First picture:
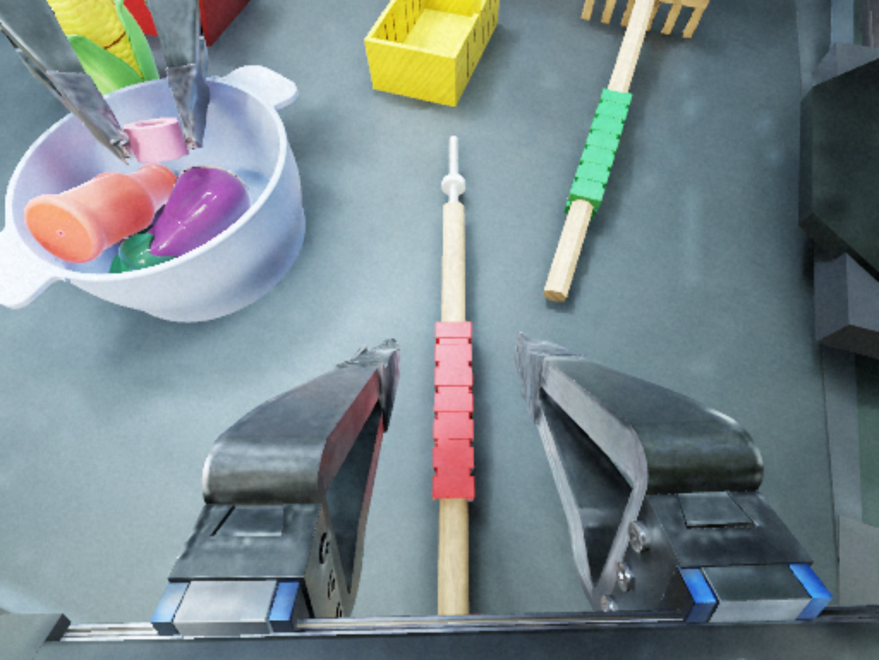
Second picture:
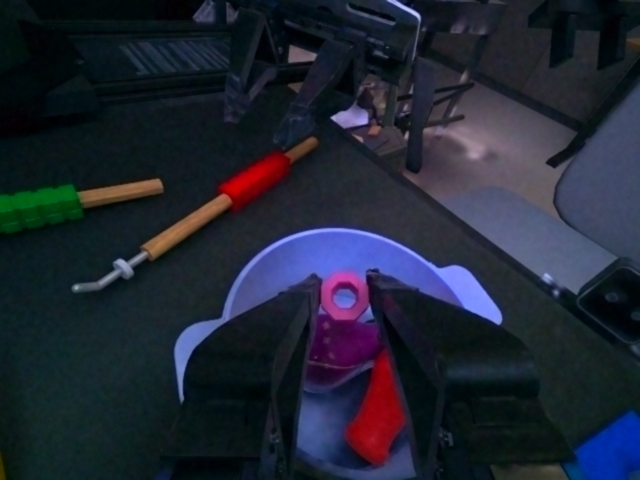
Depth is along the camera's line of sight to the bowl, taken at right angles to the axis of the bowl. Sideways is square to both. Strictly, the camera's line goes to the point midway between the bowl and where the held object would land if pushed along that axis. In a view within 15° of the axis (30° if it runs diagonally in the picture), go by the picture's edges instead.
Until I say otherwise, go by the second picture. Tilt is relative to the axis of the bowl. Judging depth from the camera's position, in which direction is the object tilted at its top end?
Toward the camera's position

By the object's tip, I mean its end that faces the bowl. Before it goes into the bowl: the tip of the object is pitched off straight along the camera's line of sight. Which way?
Away from the lens

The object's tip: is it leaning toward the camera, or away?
away

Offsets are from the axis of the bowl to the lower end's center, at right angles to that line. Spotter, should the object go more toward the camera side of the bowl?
Yes

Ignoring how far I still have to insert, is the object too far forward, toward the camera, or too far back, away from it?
It's too far back.

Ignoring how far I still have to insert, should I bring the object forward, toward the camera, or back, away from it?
I should bring it forward.

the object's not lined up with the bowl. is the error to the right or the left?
to the left

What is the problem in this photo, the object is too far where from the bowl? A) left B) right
A
